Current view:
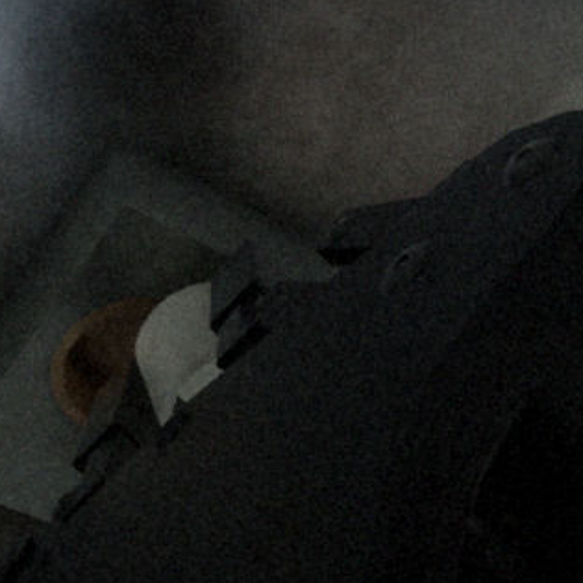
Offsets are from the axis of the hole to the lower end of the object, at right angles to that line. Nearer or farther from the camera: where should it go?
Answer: farther
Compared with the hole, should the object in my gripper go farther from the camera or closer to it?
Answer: It should go farther from the camera.
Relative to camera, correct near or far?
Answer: Far
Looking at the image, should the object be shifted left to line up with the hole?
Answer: Yes
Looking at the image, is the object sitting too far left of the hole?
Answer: No
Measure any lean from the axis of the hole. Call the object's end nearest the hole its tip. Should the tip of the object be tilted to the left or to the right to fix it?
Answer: The tip should be tilted to the right.
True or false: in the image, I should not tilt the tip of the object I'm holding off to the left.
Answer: True
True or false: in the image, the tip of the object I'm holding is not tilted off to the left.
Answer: False
